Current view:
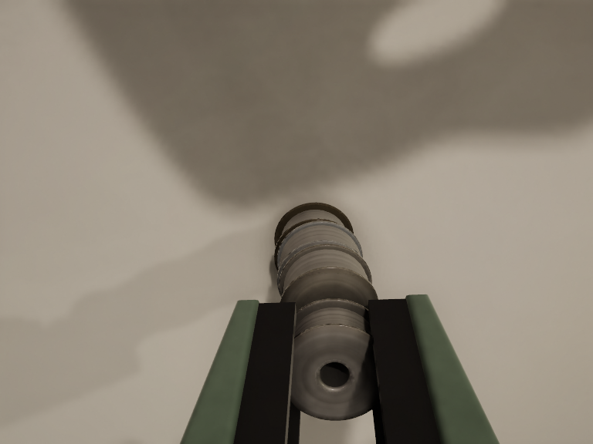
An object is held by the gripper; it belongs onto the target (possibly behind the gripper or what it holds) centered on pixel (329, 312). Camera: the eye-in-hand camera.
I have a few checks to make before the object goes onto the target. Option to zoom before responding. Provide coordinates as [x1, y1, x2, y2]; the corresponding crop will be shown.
[230, 200, 420, 390]
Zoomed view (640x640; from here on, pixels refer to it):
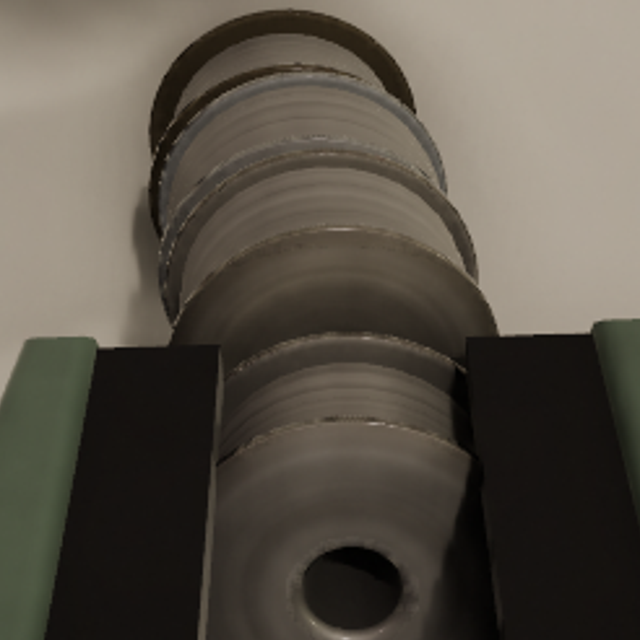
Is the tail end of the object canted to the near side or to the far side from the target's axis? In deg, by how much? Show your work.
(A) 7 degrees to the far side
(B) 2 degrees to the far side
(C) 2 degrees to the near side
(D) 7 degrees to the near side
Leading end at (349, 481)
10 mm back along its center line: (351, 575)
If it were straight, that would be at (365, 591)
The difference has a component of 16.2 px to the near side
At about 13.22 px/mm, that's 16.2 / 13.22 = 1.2 mm
Its tail end leans asin(1.2 / 10) = 7° that way, so its leading end points to the far side
So: D
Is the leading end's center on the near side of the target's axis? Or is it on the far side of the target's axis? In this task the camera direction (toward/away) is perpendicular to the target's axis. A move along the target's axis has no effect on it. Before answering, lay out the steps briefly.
Leading end at (349, 481), target at (335, 378)
Gap along the axis ≈ 5.7 mm
Pushed straight on, it lands at (341, 426)
Its miss has a component of 48.1 px to the far side
Scale that way ≈ 12.41 px/mm
Offset = 48.1 / 12.41 = 3.9 mm
So: far side
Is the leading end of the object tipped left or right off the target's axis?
right
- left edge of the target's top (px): (166, 401)
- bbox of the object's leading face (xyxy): [175, 327, 523, 625]
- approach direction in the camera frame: [-0.03, -0.44, 0.90]
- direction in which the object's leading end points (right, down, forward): [0.05, -0.34, 0.94]
